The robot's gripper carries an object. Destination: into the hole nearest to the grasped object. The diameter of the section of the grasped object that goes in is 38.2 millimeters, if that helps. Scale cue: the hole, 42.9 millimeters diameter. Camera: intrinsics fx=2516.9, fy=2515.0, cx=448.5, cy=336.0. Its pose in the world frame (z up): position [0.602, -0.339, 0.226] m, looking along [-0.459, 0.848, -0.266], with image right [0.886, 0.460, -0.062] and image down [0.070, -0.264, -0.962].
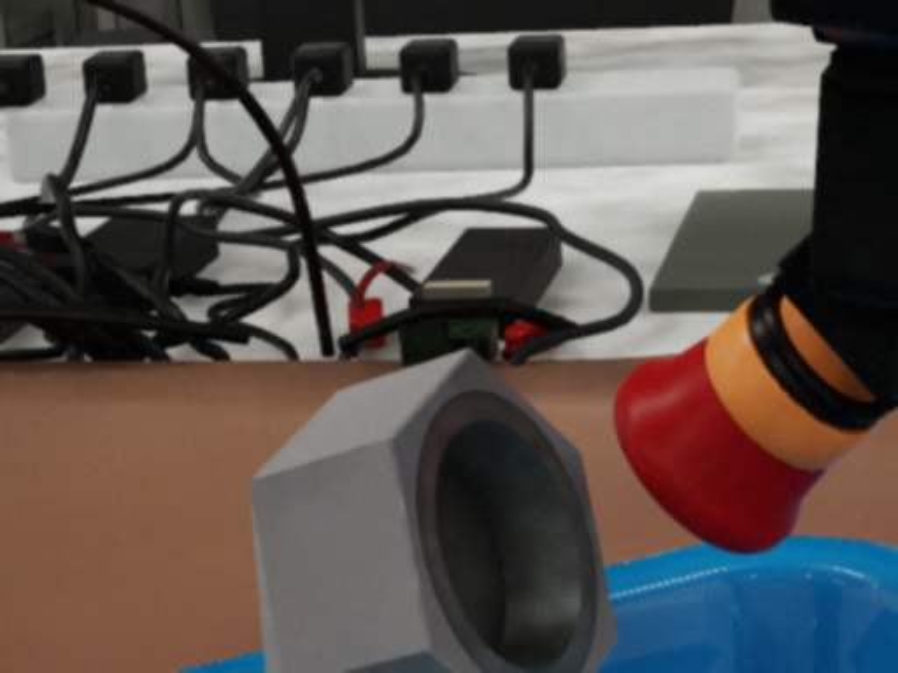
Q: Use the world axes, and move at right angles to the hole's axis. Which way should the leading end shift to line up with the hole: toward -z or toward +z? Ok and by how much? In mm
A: 0.5 mm +z

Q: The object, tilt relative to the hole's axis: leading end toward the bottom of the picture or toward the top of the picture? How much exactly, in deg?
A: 22 degrees down

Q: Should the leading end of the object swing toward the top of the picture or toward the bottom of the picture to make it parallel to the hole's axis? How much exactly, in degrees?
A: 22 degrees up

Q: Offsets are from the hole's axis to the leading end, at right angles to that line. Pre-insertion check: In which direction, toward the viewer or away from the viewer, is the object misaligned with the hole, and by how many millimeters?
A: Away from the viewer, 21.8 mm

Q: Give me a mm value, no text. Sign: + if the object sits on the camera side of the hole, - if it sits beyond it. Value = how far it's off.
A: -21.8

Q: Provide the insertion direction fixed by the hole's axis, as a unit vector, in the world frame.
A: [-0.94, 0.00, -0.35]

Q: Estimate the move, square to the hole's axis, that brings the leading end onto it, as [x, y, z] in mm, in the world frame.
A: [-0.2, -22.1, 0.5]

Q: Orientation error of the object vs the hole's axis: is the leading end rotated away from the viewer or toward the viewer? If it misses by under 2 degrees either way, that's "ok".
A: Away

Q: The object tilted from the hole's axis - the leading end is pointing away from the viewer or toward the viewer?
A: Away

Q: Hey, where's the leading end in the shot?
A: (690, 470)

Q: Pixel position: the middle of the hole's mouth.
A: (510, 543)

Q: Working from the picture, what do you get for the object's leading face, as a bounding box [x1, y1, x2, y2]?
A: [607, 384, 770, 559]

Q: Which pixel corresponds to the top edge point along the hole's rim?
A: (476, 420)

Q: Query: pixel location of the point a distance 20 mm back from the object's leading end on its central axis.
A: (769, 400)

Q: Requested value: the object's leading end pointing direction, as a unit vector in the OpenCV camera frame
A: [-0.61, 0.60, 0.52]

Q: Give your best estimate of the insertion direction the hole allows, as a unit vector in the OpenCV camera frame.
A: [-0.81, 0.27, 0.52]

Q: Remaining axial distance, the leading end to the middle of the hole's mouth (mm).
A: 25.0 mm

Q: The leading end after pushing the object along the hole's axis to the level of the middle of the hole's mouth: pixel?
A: (567, 504)

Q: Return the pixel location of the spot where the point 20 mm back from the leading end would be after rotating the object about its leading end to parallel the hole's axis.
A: (794, 440)

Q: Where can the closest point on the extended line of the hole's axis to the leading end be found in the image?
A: (637, 508)
